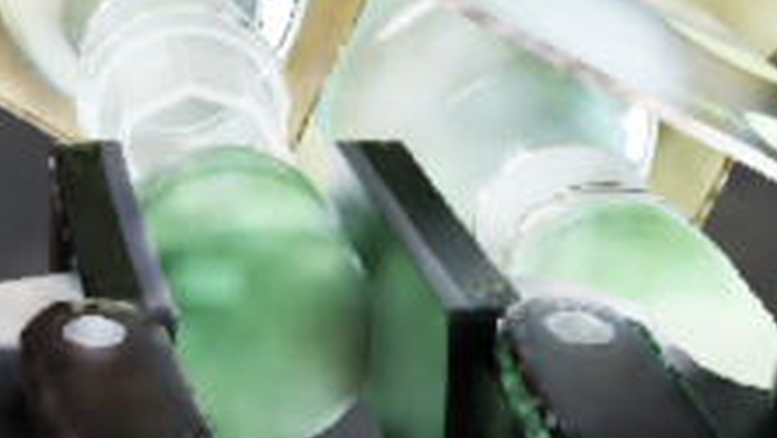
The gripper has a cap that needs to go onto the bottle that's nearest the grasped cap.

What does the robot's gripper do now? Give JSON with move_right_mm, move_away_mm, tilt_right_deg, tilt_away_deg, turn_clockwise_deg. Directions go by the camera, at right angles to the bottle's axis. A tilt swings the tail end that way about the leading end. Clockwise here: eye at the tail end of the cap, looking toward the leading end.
{"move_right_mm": -0.3, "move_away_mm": -7.1, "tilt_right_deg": -4, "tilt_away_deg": 0, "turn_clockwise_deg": 0}
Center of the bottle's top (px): (197, 169)
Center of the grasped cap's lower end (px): (219, 250)
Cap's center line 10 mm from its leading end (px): (237, 297)
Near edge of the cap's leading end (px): (194, 146)
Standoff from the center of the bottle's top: 5 mm
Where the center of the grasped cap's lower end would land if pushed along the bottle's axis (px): (213, 226)
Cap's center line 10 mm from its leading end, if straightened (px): (231, 299)
